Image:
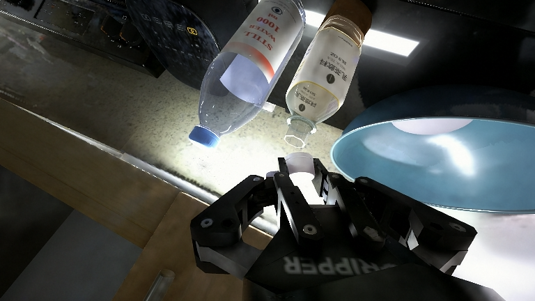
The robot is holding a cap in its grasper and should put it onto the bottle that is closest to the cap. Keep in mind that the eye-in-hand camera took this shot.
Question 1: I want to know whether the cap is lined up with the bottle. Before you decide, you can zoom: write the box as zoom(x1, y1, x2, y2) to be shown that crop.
zoom(270, 110, 370, 210)
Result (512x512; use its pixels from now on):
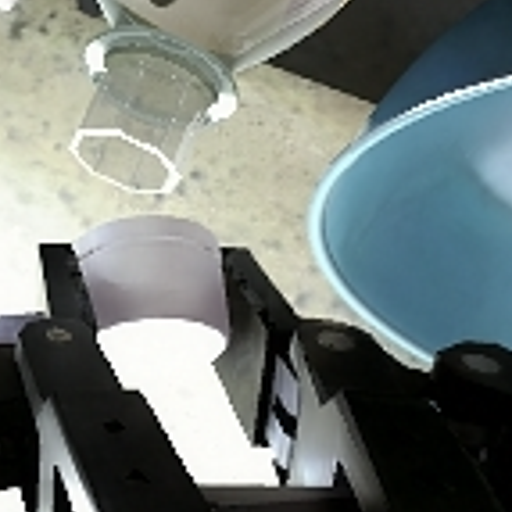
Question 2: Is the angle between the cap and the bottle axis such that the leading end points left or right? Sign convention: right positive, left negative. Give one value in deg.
-23
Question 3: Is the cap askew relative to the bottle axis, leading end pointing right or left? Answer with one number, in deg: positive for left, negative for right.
+23
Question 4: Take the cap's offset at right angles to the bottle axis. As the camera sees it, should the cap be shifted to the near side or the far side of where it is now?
the near side
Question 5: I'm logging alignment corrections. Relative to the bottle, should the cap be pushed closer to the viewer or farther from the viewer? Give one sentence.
It should be pushed closer to the viewer.
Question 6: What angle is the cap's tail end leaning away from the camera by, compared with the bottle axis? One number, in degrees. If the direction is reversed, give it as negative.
-13
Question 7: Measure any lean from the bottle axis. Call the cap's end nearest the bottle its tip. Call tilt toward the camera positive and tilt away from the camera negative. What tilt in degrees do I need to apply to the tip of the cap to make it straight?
+13°
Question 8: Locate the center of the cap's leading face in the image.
[142, 254]
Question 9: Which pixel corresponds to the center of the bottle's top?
[123, 162]
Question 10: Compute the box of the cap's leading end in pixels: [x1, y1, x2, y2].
[67, 214, 218, 288]
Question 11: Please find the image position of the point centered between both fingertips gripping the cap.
[137, 291]
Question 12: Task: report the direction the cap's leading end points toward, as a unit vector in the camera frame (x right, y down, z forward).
[0.01, -0.84, 0.54]
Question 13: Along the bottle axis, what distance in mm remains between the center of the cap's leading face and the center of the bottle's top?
15.5 mm
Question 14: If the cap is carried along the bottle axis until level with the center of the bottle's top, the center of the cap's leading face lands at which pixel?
[169, 187]
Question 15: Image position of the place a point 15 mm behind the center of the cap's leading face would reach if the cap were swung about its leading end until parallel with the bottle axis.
[115, 322]
